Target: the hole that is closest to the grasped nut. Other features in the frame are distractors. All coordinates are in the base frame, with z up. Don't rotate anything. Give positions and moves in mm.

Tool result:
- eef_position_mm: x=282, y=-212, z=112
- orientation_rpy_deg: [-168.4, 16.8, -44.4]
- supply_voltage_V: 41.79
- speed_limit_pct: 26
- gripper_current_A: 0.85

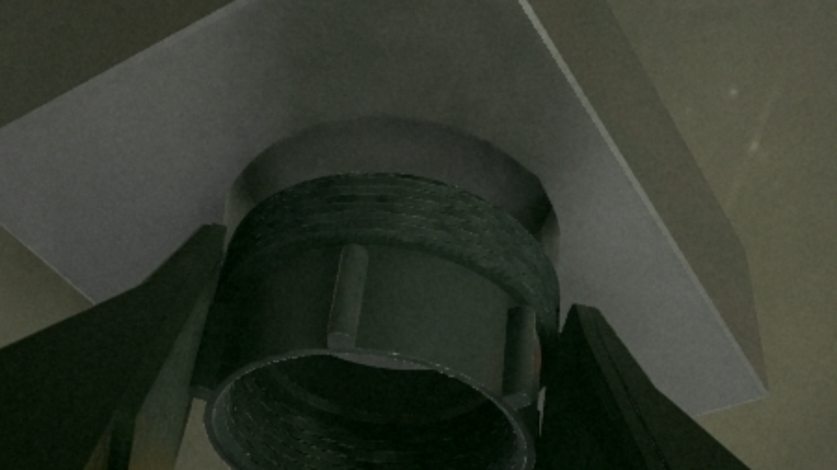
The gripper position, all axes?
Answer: x=282, y=-212, z=112
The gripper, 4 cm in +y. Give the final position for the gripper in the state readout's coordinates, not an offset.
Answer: x=282, y=-172, z=112
